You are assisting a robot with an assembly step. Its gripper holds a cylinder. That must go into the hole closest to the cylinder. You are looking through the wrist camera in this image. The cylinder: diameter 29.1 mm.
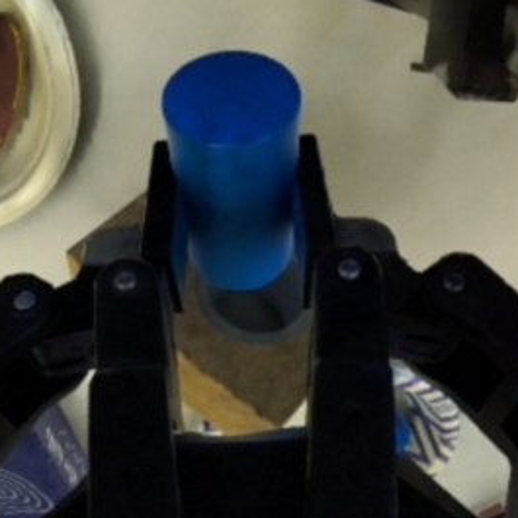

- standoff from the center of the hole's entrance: 20.7 mm
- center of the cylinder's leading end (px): [240, 246]
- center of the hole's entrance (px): [258, 287]
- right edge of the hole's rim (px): [307, 299]
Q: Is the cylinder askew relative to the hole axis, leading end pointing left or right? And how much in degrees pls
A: 9° right
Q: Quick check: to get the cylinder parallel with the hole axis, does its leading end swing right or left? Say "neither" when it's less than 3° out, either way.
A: left
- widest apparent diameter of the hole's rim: 102 px
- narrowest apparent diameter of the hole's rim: 86 px
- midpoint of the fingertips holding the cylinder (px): [236, 163]
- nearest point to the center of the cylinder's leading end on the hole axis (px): [269, 255]
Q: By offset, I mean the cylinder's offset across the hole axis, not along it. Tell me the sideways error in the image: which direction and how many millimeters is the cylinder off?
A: Left, 8.4 mm
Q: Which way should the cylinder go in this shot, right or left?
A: It should go right.
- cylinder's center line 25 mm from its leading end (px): [236, 194]
